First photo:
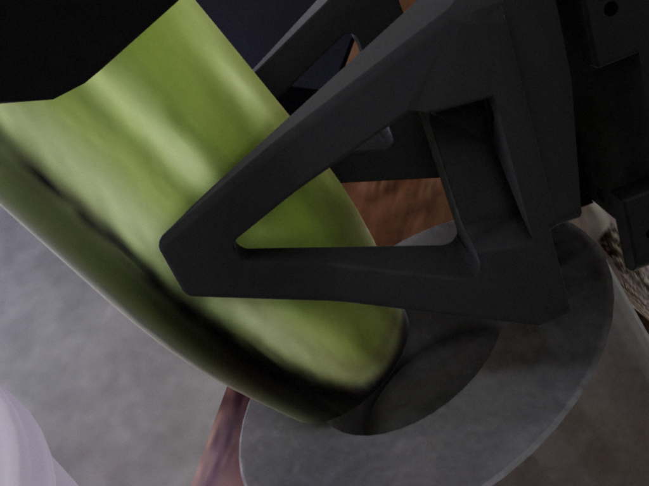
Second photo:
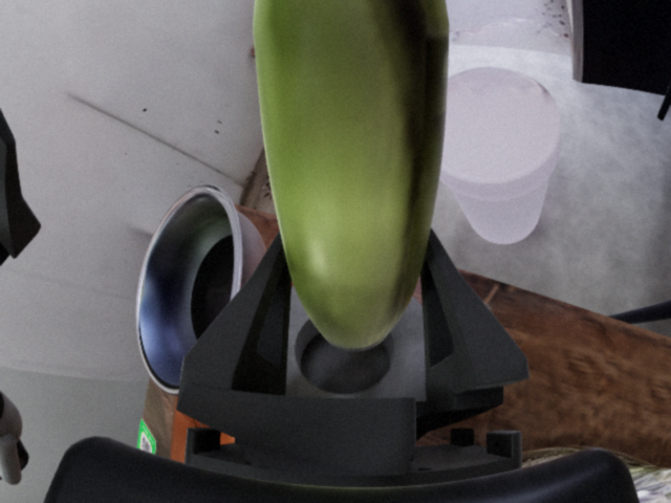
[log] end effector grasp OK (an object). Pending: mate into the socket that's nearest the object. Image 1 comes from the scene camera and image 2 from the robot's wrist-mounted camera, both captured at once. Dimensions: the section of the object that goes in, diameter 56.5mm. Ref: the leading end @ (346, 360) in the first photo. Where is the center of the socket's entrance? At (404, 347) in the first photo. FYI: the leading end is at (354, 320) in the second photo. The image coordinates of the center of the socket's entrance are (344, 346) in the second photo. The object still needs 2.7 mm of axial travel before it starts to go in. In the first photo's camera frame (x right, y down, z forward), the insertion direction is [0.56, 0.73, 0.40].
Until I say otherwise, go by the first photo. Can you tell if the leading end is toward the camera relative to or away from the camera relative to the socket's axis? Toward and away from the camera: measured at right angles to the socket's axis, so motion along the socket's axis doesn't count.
Away
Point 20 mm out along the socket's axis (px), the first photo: (365, 297)
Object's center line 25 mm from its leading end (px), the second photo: (355, 294)
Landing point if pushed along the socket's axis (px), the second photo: (354, 322)
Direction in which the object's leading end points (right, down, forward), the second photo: [0.05, 0.73, 0.68]
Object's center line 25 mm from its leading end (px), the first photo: (291, 303)
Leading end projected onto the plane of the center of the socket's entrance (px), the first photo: (351, 366)
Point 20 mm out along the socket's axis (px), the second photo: (343, 330)
